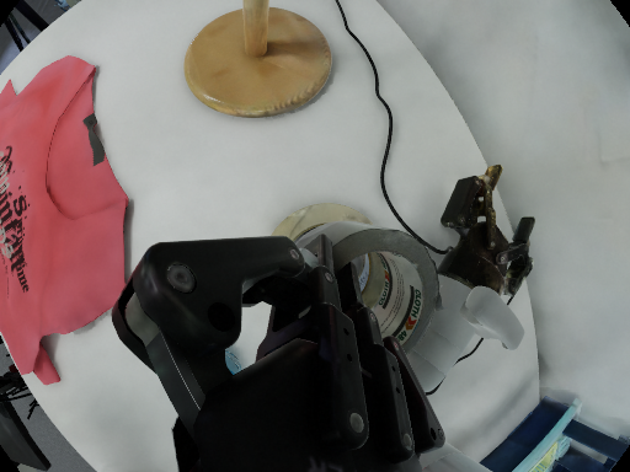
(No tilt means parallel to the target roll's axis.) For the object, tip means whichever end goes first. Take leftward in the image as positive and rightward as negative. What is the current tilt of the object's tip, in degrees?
7°
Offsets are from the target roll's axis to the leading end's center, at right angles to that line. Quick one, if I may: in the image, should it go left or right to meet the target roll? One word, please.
left
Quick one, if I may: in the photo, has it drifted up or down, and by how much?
Down, 10.8 mm
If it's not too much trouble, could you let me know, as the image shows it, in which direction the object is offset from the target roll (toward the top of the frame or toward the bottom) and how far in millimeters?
Toward the bottom of the frame, 10.8 mm
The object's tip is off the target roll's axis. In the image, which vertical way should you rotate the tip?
Down
